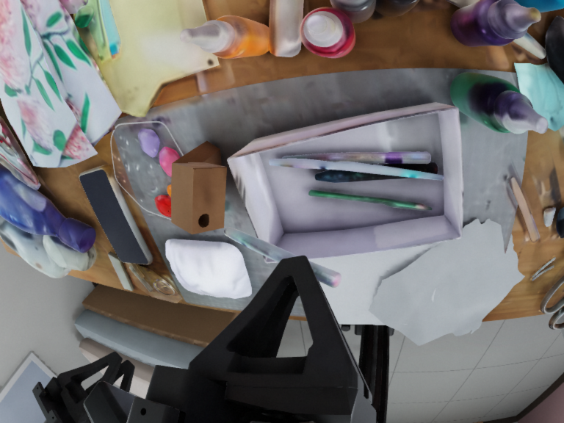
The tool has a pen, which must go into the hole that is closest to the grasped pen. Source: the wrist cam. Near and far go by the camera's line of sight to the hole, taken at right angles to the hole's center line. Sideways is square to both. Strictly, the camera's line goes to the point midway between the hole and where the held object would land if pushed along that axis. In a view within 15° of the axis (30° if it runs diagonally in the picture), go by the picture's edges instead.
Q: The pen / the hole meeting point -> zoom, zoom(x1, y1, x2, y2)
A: zoom(190, 180, 290, 280)
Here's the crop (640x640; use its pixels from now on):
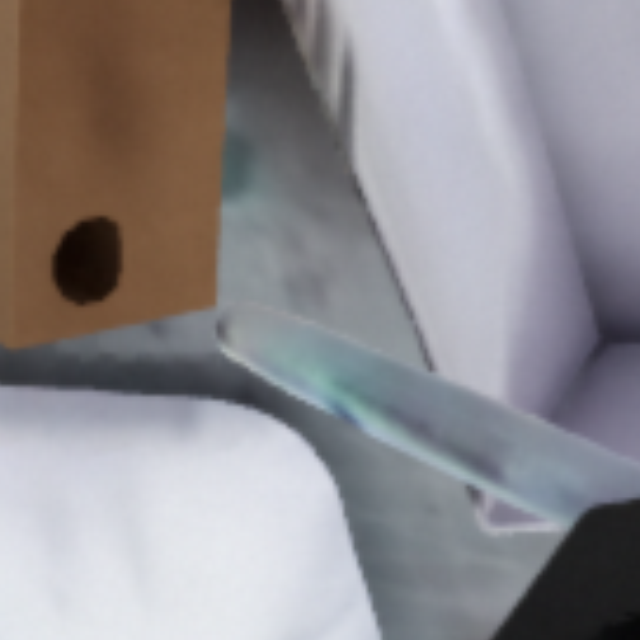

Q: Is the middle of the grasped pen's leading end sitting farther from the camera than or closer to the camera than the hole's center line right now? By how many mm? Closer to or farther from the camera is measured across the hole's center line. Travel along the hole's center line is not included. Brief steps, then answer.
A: Leading end at (231, 324), hole at (91, 261)
Gap along the axis ≈ 24.7 mm
Pushed straight in, it lands at (110, 267)
Its miss has a component of 19.9 px farther from the camera
Scale that way ≈ 6.38 px/mm
Offset = 19.9 / 6.38 = 3.1 mm
Final answer: farther, 3.1 mm

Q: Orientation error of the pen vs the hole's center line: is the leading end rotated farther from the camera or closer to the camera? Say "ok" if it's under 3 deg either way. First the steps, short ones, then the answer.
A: If it were straight, the pen would be seen about 43° from end-on
It's seen about 37° from end-on
Its rear end leans 43 - 37 = 6° closer to the camera, so its leading end points farther from the camera
Final answer: farther

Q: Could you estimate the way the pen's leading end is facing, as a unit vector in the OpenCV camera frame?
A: [-0.69, -0.21, 0.69]

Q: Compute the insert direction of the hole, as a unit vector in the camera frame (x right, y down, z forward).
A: [-0.75, -0.24, 0.62]

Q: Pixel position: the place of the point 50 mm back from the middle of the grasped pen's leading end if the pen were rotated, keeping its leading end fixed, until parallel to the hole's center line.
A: (556, 471)
